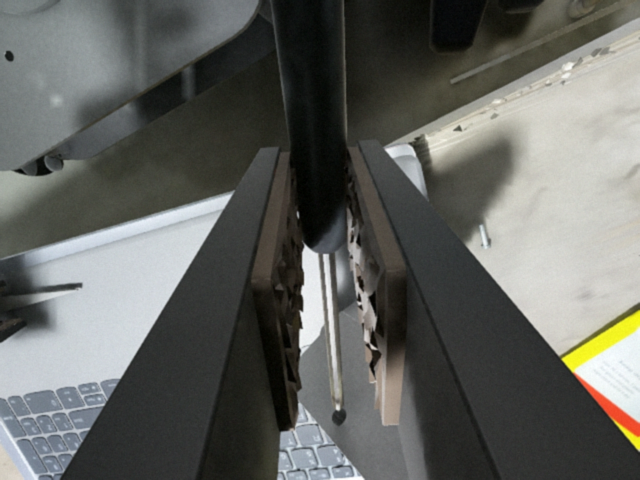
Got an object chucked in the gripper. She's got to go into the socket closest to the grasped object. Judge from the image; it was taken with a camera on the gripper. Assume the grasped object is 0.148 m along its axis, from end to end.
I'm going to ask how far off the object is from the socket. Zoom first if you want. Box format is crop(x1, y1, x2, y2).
crop(250, 330, 370, 450)
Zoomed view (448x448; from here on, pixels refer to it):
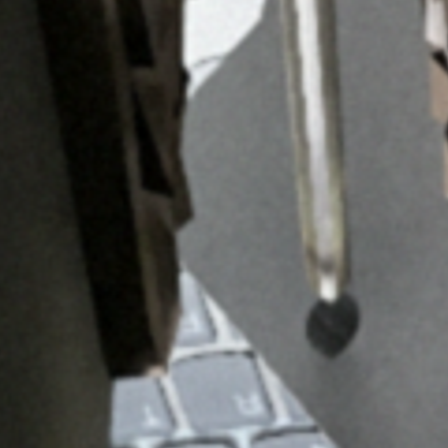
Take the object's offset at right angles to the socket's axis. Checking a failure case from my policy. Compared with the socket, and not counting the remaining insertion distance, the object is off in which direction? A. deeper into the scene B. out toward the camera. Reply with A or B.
A
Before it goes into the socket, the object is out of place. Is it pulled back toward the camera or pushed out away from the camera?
Pushed out
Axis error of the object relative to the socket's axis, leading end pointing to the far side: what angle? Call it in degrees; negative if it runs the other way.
18.1
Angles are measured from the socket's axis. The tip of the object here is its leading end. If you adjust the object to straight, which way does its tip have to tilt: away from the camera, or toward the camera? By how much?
Toward the camera, 18.1 degrees
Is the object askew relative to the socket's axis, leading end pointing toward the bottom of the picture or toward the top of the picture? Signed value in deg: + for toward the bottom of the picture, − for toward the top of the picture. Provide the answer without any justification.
20.4
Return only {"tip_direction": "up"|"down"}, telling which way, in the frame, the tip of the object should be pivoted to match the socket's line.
{"tip_direction": "up"}
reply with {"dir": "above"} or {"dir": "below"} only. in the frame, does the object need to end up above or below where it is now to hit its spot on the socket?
{"dir": "below"}
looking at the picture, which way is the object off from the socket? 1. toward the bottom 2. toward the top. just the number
2
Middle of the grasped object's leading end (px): (331, 304)
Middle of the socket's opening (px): (332, 324)
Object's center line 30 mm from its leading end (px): (315, 103)
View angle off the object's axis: 29.6°
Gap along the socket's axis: 0.2 mm
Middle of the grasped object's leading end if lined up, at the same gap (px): (331, 323)
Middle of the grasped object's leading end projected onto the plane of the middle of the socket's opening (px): (332, 304)
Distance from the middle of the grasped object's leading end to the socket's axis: 1.9 mm
